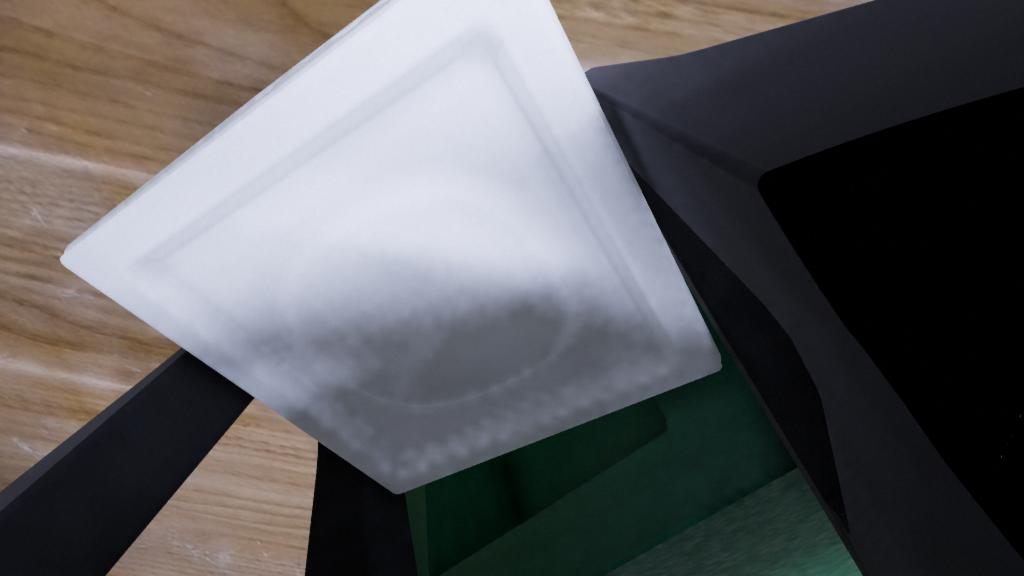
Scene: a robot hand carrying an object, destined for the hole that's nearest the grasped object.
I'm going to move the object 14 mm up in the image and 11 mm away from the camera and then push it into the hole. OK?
No. That move goes the wrong way. Swing the object's tail end 11.0° down in the image, pivoting on its leading end. Roll it 7.2° counterclockwise, as seen from its tail end. Shift the object 14 mm down in the image and 11 mm away from the camera. Then push it straight in.
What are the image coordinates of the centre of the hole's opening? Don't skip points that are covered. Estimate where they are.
[510, 391]
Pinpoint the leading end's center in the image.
[531, 318]
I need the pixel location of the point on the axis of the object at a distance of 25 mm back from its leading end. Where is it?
[452, 216]
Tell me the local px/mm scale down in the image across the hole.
4.7
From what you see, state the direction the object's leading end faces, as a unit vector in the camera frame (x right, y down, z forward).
[0.51, 0.67, 0.54]
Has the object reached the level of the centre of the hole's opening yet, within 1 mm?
no
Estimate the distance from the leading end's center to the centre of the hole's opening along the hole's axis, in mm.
15 mm
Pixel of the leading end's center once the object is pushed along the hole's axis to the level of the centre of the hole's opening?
[579, 355]
